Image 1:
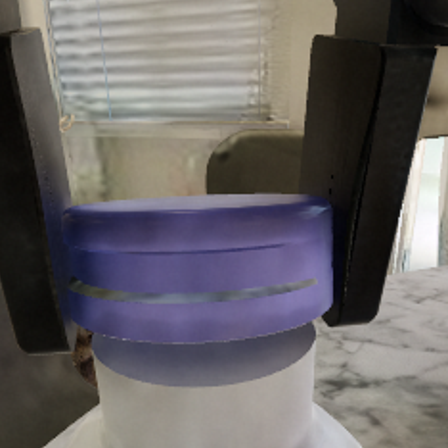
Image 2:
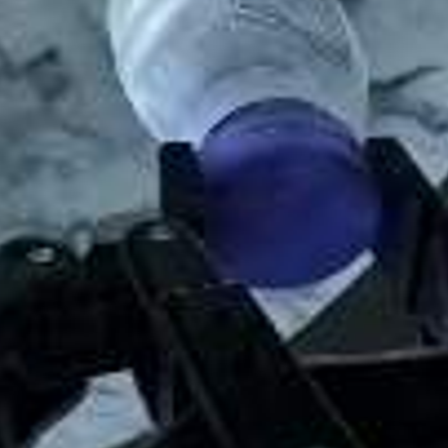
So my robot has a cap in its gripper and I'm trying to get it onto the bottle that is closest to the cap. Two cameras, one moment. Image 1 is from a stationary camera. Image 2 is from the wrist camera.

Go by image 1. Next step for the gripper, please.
Swing the cap's tail end 8° closer to the camera, pivoting on its leading end. Then slide it straight on.
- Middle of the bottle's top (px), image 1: (203, 327)
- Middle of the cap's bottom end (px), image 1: (202, 301)
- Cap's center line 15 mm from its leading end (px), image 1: (196, 202)
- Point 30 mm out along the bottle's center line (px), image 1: (193, 123)
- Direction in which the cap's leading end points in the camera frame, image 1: [0.04, 0.96, 0.28]
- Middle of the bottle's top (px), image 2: (274, 169)
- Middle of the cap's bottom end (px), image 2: (277, 180)
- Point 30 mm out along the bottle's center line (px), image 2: (300, 256)
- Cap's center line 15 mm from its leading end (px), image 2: (288, 230)
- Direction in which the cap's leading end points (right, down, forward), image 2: [-0.04, -0.56, 0.83]
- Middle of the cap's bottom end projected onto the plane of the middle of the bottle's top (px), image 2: (274, 169)
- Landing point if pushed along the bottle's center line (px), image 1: (203, 327)
